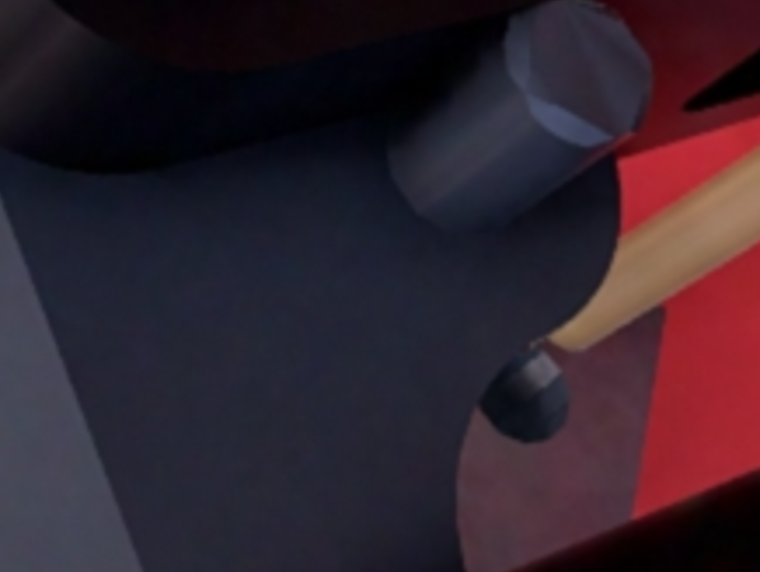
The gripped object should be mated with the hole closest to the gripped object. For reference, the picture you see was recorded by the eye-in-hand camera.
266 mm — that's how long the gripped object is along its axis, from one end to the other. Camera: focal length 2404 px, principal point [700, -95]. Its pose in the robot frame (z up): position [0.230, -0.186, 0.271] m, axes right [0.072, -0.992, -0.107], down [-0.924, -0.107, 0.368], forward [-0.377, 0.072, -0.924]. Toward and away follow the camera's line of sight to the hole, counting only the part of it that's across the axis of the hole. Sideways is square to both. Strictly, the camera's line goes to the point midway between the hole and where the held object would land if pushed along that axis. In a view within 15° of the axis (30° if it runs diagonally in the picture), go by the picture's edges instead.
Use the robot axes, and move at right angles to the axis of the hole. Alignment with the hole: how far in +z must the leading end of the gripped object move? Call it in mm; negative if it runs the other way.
7

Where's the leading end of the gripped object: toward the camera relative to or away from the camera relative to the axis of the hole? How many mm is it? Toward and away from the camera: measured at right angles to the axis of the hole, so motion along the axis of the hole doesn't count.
7 mm away

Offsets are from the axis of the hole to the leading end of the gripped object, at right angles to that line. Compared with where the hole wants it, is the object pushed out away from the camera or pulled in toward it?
Pushed out

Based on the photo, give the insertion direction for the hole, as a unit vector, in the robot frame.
[-0.77, 0.52, -0.36]

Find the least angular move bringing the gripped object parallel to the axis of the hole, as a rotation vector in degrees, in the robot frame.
[0, 3, 4]

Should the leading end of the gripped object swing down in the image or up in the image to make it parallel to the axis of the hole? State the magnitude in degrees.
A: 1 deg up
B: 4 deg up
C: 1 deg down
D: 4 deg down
D

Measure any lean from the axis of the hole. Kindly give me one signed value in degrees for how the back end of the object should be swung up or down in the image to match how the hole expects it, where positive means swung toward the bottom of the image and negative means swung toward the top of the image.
-4°
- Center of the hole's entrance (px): [521, 391]
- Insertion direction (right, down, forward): [-0.53, 0.53, 0.66]
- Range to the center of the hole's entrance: 22.4 cm
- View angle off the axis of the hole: 38 deg
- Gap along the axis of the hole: 3 mm
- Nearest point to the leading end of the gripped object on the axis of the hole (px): [535, 380]
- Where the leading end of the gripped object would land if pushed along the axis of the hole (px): [551, 329]
